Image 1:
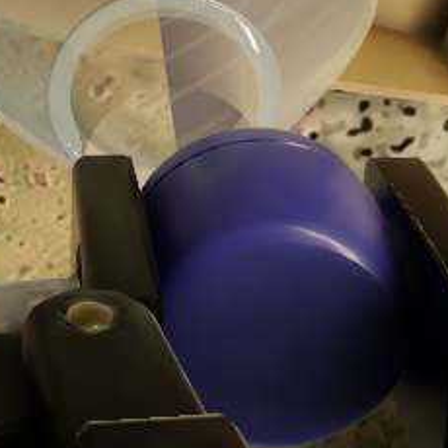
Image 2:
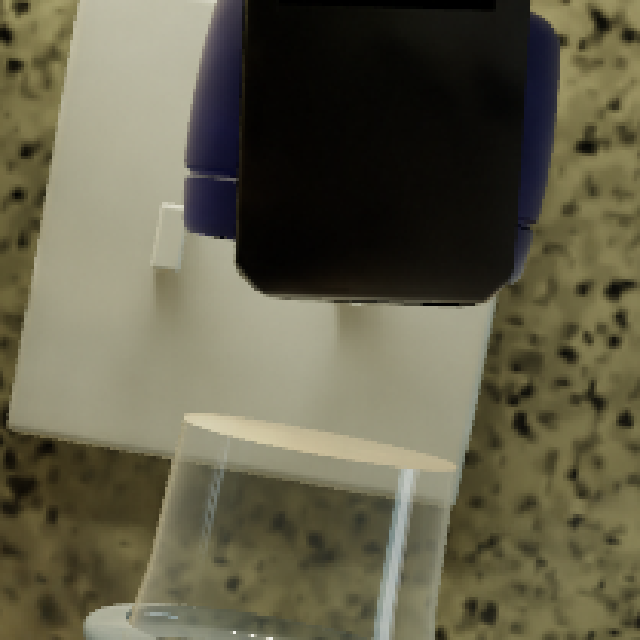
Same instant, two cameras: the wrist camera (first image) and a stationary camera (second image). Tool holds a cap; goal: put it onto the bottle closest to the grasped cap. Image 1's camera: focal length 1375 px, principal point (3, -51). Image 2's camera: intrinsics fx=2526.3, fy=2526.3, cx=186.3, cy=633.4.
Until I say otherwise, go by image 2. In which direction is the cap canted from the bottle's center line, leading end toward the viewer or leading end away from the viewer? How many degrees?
toward, 1 degree

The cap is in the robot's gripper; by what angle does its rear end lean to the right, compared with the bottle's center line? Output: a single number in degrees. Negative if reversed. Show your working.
Leading end at (349, 258)
10 mm back along its center line: (369, 139)
If it were straight, that would be at (372, 140)
The difference has a component of 2.9 px to the left
At about 11.88 px/mm, that's 2.9 / 11.88 = 0.2 mm
Its rear end leans asin(0.2 / 10) = 1° that way, so its leading end points to the right
Answer: -1

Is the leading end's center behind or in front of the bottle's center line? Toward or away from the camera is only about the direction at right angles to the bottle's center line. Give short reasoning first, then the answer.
Image 2: leading end at (349, 258), bottle at (319, 441)
Image 1: leading end at (248, 232), bottle at (173, 166)
Let g be the gap along the axis, d the offset away from image 2's camera, and s the offset to the right in image 2
s ≈ -0.4 mm
In image 2 it looks 15.7 mm out along the axis: 1.0 g + 0.09 d = 15.7
In image 1 it looks 7.8 mm across the axis (right is positive): 0.98 d - 0.18 s = 7.8
Solving: g = 15.0 mm, d = 7.9 mm
Answer: behind
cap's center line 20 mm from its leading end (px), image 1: (276, 335)
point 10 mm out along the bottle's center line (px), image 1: (178, 209)
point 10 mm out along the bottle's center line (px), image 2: (342, 321)
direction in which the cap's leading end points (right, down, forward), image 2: [-0.16, 0.98, 0.15]
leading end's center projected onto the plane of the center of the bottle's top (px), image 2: (316, 432)
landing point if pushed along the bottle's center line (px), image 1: (234, 166)

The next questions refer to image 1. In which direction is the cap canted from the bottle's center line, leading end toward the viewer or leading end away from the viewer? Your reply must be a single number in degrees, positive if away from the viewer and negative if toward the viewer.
+1
